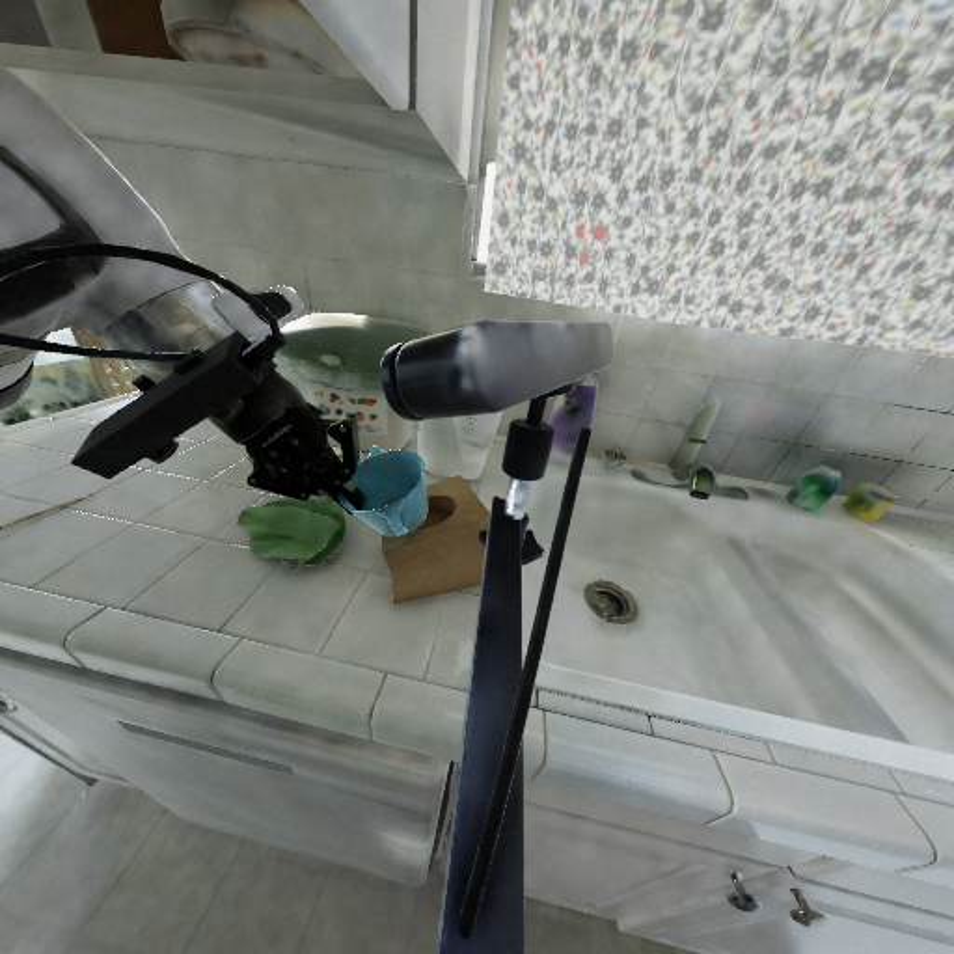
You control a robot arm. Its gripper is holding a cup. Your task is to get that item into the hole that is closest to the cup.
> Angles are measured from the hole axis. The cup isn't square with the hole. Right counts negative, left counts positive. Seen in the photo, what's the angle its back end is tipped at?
6.3°

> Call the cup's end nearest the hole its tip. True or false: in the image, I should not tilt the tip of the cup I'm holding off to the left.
False

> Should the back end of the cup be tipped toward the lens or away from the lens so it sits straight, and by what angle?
Away from the lens, 17.3°

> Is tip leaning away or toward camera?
away

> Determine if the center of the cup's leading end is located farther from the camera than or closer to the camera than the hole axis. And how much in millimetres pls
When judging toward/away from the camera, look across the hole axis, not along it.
Unclear from this view: probably between 12 mm closer and 10 mm farther. A closer look or another angle would help.
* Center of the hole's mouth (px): (426, 511)
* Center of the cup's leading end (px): (402, 515)
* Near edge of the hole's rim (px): (432, 526)
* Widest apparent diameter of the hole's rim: 64 px
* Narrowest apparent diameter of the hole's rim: 30 px

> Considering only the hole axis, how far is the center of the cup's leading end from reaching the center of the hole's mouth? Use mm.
Hard to tell from this far: about 0 to 24 mm. A closer look would help.
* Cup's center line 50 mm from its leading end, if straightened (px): (389, 479)
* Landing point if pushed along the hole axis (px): (404, 521)
